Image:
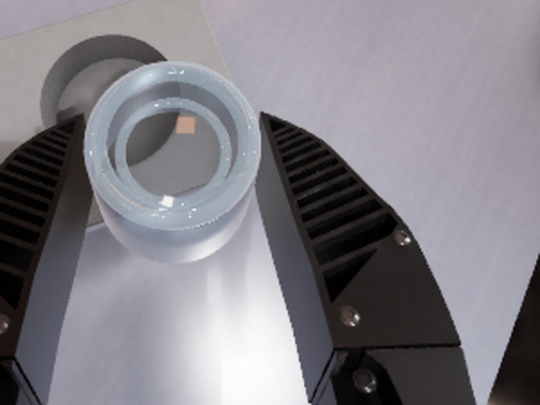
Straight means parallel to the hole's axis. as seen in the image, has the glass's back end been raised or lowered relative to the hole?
it's been raised.
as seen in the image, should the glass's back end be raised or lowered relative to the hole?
it should be lowered.
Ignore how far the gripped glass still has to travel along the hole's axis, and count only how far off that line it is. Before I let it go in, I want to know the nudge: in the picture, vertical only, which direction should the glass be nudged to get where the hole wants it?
Up
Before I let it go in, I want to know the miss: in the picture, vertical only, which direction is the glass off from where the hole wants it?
Down
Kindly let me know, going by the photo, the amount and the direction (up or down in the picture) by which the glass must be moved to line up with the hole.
Up, 31.0 mm
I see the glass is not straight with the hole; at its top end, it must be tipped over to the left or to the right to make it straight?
It must be tipped to the right.
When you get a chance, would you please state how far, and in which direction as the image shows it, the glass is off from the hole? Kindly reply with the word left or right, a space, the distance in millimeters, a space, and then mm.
right 23.1 mm
